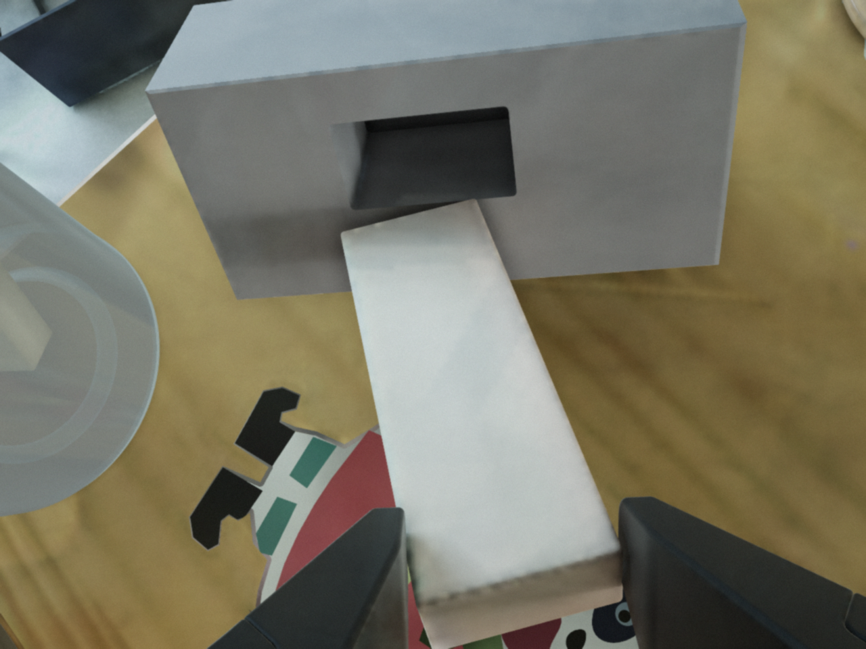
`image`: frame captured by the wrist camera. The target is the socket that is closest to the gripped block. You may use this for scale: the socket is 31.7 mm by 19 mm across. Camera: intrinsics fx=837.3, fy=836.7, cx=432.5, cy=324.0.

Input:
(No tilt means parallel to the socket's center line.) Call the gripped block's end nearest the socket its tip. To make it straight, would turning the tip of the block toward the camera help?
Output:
Yes
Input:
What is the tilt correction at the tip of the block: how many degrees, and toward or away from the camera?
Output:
4.0° toward the camera
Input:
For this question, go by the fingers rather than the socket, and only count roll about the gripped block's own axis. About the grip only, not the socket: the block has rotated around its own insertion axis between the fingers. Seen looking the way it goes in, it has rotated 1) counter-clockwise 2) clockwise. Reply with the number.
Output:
1
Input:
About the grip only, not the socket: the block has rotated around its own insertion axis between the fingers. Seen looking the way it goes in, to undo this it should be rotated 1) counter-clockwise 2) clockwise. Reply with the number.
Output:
2
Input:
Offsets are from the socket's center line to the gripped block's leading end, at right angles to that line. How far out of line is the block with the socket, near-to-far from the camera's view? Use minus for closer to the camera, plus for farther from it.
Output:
+15.2 mm
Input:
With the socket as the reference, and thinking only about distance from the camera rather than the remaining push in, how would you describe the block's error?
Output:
Further from the camera than the target
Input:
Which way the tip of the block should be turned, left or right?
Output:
It should be turned to the right.
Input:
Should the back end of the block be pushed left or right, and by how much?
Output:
Left, 14.5°
